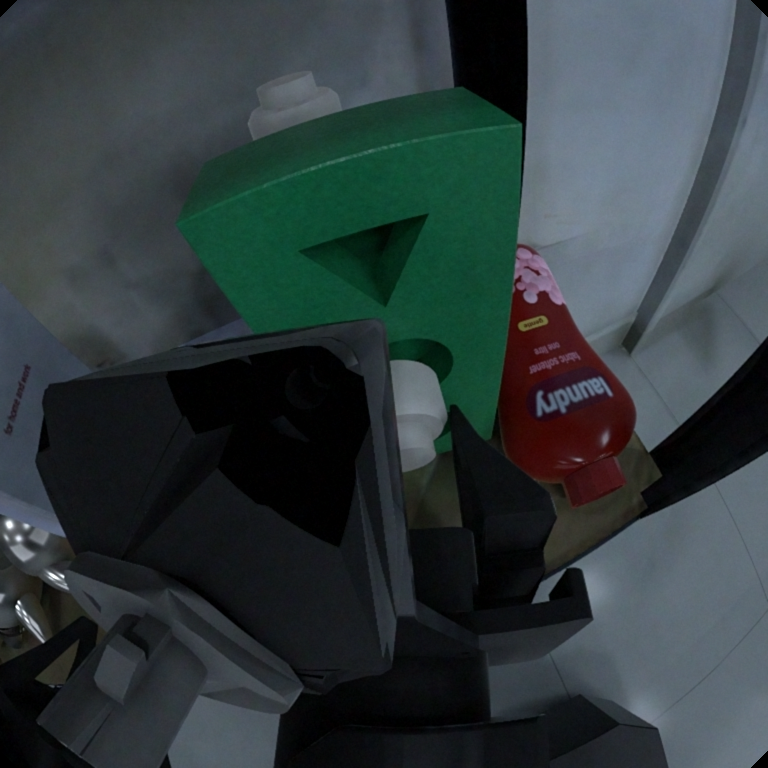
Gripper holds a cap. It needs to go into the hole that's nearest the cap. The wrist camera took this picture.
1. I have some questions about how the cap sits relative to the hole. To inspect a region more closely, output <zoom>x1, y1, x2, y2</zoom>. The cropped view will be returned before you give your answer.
<zoom>240, 290, 510, 560</zoom>
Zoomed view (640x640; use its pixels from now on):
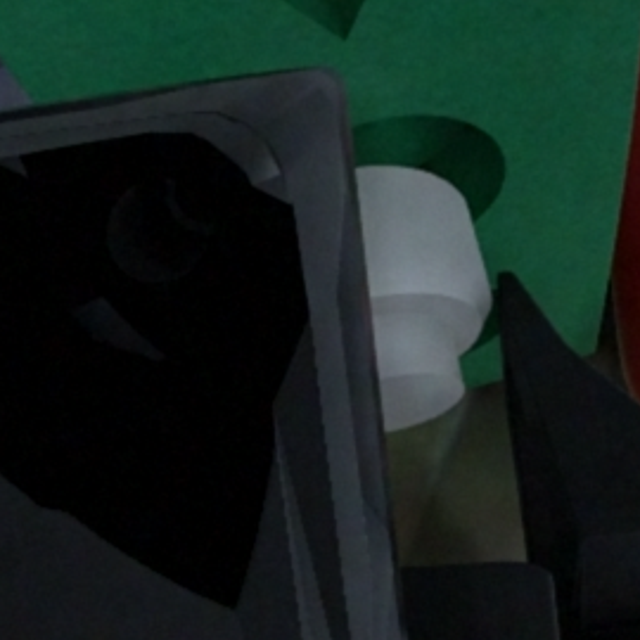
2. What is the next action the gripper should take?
Move the cap 9.0 mm right and 1.5 mm towards the camera. Then guide it straight in.
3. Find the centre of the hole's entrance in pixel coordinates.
[390, 196]
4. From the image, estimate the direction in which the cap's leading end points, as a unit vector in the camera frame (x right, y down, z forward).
[-0.18, -0.83, 0.53]
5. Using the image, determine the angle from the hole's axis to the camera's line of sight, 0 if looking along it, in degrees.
57.5°
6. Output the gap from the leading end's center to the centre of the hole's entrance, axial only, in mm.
6.7 mm
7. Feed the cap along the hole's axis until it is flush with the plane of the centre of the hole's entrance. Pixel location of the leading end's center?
[345, 212]
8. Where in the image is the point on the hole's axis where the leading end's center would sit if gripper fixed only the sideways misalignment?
[398, 225]
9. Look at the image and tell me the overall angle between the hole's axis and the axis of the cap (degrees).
0.6°
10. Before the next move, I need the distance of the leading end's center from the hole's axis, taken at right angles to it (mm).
9.1 mm
